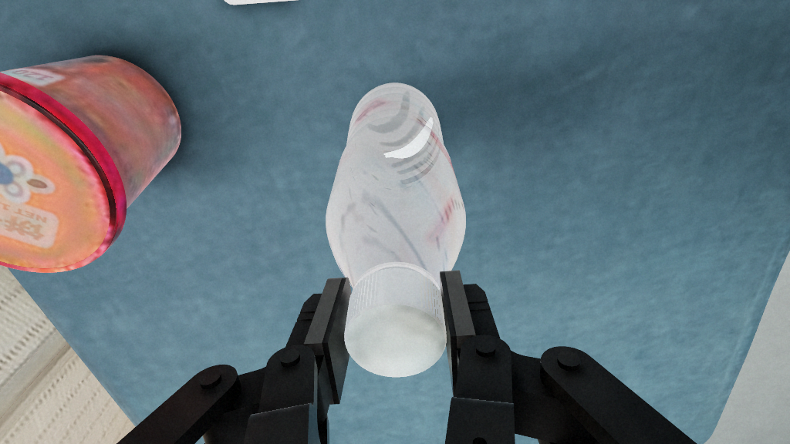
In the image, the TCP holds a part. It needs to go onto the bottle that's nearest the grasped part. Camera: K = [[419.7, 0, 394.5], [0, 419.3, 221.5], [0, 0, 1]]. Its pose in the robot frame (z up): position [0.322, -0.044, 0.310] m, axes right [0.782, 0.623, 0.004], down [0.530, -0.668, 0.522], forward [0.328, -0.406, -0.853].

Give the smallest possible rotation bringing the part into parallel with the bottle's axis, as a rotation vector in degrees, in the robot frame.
[1, 2, 0]
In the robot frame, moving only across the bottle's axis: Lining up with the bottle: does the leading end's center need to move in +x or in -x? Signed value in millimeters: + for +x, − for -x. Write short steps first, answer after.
Move right ≈ 0.1 mm, along [0.78, 0.63, 0.00]
Move away from the camera ≈ -0.2 mm, along [0.63, -0.78, 0.00]
x: 0.1 × 0.78 + -0.2 × 0.63 = 0.0 mm
Answer: 0.0
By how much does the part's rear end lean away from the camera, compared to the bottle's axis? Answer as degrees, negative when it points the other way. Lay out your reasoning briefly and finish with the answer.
Leading end at (396, 306)
10 mm back along its center line: (395, 326)
If it were straight, that would be at (396, 327)
The difference has a component of 0.9 px towards the camera
At about 2.2 px/mm, that's 0.9 / 2.2 = 0.4 mm
Its rear end leans asin(0.4 / 10) = 2° that way, so its leading end points away from the camera
Answer: -2
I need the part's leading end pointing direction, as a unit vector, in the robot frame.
[0.04, -0.02, -1.00]
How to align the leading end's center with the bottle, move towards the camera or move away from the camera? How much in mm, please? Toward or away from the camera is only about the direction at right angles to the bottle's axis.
Towards, 0.2 mm
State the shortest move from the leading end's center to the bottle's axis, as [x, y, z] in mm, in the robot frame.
[0.0, 0.2, 0.0]
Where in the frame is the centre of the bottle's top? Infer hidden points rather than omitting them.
(396, 301)
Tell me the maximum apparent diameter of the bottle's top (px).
91 px
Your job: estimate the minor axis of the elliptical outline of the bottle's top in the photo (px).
68 px
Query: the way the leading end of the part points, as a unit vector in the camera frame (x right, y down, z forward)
[0.02, -0.49, 0.87]
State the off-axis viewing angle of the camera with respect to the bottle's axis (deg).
42°
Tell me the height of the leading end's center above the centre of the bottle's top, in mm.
2.0 mm
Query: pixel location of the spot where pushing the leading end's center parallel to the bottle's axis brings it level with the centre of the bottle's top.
(396, 302)
